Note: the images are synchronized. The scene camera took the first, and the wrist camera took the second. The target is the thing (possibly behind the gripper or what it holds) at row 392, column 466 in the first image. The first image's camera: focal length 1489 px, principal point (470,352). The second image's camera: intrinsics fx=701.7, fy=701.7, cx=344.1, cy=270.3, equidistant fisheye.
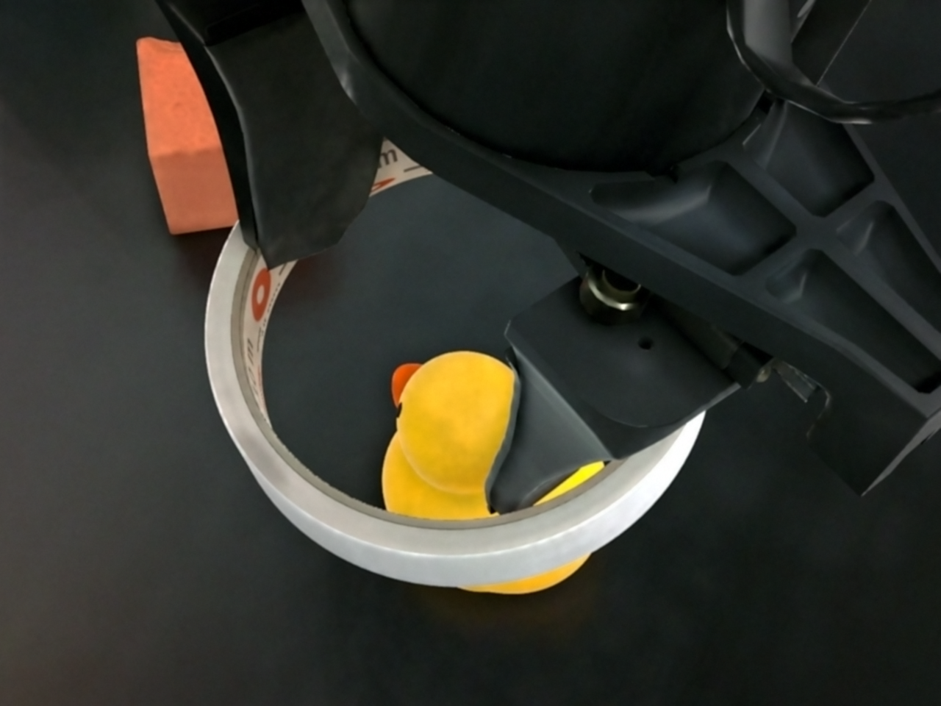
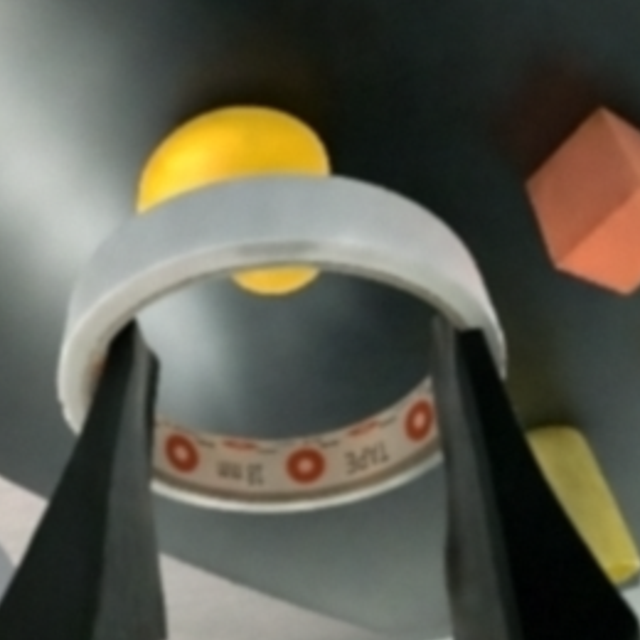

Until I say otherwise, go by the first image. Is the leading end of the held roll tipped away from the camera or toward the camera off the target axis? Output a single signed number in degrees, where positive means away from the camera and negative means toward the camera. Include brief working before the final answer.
If it were straight, the held roll would be seen about 29° from end-on
It's seen about 25° from end-on
Its tail end leans 29 - 25 = 4° toward the camera, so its leading end points away from the camera
Answer: 4
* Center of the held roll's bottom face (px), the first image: (466,349)
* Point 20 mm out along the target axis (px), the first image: (467,341)
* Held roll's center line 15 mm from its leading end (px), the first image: (459,313)
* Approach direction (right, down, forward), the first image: [-0.01, 0.48, 0.88]
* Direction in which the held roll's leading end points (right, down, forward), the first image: [0.08, 0.42, 0.91]
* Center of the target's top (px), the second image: (275,277)
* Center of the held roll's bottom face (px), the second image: (279,341)
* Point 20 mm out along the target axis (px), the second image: (281,350)
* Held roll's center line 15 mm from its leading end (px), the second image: (284,398)
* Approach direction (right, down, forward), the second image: [-0.13, -0.77, 0.63]
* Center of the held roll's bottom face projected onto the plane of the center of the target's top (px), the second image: (274,276)
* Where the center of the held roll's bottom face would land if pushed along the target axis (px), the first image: (465,394)
